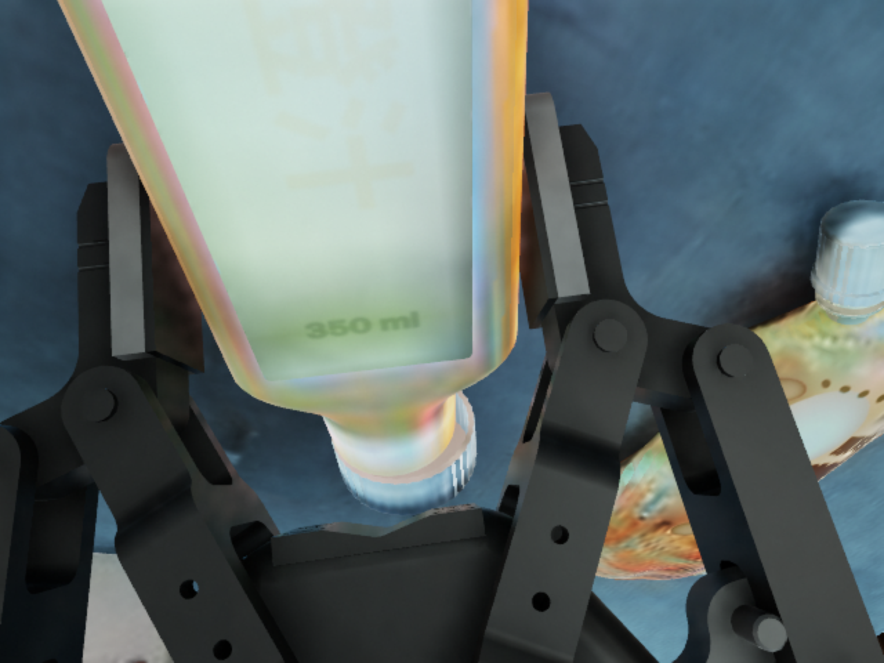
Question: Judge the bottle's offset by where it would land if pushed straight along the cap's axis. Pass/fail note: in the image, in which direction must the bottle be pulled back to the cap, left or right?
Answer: Right
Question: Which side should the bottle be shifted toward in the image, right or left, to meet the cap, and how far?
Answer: Right, 2.4 mm
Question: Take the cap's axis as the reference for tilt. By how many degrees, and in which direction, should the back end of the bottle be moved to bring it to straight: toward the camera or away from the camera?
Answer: 4°, away from the camera
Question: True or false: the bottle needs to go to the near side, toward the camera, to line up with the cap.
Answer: False
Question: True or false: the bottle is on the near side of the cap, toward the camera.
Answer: True
